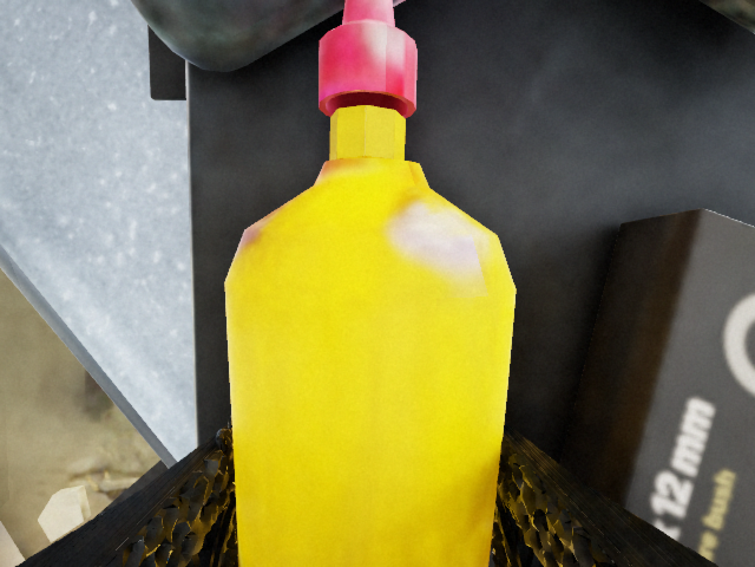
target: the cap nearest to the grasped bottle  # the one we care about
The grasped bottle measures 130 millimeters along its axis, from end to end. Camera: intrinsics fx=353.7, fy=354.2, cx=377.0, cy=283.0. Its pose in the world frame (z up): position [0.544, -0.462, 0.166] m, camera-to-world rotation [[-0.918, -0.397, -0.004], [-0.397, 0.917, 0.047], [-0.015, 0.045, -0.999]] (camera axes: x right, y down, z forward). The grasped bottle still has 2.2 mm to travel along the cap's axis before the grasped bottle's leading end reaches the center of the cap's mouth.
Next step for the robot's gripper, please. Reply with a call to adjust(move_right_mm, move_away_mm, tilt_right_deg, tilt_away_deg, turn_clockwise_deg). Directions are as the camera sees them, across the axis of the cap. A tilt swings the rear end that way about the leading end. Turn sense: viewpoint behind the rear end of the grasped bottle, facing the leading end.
adjust(-0.3, 0.6, -1, 0, 0)
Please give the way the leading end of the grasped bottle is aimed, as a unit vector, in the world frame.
[0.37, -0.93, 0.09]
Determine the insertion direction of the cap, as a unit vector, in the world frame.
[0.36, -0.93, 0.08]
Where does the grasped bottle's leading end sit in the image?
(367, 118)
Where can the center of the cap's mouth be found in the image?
(367, 108)
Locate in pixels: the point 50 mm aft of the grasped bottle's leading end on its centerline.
(362, 355)
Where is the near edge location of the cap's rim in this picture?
(367, 91)
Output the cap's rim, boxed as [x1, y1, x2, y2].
[325, 91, 408, 121]
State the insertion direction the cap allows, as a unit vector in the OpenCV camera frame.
[0.04, -0.99, -0.13]
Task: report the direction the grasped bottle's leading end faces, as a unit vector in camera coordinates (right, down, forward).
[0.03, -0.99, -0.13]
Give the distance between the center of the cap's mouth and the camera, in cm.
8.1 cm
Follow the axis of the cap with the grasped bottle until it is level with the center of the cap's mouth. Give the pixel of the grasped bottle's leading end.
(368, 107)
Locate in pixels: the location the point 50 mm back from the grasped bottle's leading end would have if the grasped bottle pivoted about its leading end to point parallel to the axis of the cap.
(359, 355)
